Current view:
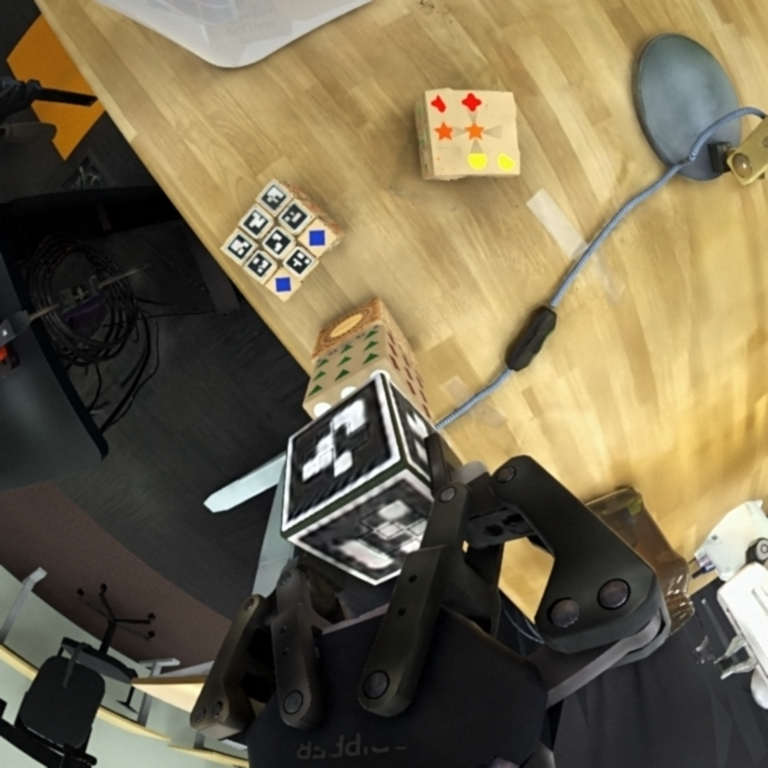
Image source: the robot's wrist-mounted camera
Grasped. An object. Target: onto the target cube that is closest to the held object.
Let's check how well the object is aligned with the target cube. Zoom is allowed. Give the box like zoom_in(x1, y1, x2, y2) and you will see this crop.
zoom_in(200, 200, 570, 570)
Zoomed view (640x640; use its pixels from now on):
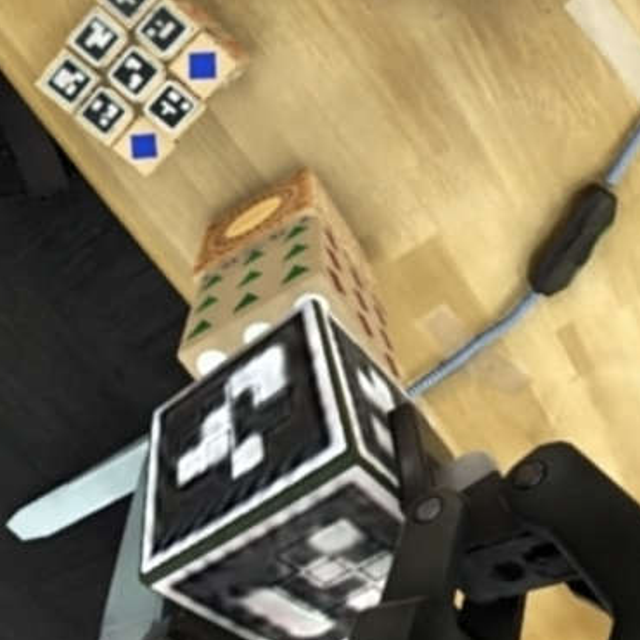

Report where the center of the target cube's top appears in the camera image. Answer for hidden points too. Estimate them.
(294, 380)

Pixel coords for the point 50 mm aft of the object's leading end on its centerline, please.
(316, 566)

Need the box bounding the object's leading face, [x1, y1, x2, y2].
[149, 291, 430, 510]

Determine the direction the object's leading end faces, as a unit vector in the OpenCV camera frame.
[-0.13, -0.54, 0.83]

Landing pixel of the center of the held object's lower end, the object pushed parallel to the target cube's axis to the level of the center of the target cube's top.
(292, 348)

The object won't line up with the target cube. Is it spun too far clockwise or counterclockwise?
It's spun 6° too far counterclockwise.

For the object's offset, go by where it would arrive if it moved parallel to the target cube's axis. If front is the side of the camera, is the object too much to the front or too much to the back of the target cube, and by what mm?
Too much to the front, 12 mm.

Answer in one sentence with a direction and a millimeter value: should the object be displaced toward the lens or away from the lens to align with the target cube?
It should be displaced 12 mm away from the lens.

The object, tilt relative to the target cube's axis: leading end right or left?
Left

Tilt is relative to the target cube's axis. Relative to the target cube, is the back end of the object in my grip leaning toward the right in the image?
Yes

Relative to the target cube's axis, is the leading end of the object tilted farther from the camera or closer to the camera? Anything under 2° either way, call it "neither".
Closer

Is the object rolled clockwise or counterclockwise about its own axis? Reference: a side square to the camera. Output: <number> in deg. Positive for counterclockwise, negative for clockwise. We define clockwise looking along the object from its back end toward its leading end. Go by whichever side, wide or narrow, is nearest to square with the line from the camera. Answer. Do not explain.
32

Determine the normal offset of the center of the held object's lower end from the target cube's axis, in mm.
12 mm
